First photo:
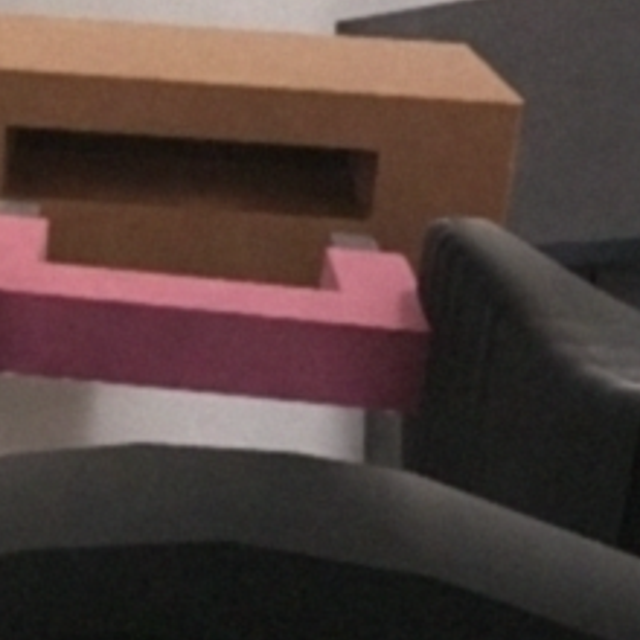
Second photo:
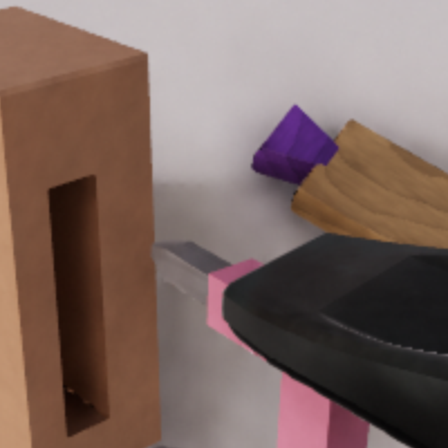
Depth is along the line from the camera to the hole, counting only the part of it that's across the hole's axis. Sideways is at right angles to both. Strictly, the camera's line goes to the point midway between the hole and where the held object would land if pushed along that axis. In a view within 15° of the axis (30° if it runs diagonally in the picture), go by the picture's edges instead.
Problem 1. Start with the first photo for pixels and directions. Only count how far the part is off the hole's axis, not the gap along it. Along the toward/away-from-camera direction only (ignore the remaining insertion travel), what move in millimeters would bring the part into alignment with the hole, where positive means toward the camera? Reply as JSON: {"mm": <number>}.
{"mm": 1.5}

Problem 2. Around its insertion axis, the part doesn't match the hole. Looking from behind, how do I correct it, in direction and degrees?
Counter-clockwise by 1.6°

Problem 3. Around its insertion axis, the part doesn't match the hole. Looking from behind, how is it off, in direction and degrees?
Clockwise by 1.6°

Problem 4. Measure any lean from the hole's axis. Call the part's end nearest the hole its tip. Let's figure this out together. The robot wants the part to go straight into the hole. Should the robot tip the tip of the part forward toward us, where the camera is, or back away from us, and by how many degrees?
Forward toward us, 1.6 degrees.

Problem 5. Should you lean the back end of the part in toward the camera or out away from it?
away

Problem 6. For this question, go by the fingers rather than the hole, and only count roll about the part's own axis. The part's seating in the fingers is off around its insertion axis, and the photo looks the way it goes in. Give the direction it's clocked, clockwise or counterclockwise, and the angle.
clockwise, 2.6°

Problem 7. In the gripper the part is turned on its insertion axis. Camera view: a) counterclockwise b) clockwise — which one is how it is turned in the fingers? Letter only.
b

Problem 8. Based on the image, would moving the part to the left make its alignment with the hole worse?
Yes

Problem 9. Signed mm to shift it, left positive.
-1.7 mm

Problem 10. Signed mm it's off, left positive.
1.7 mm
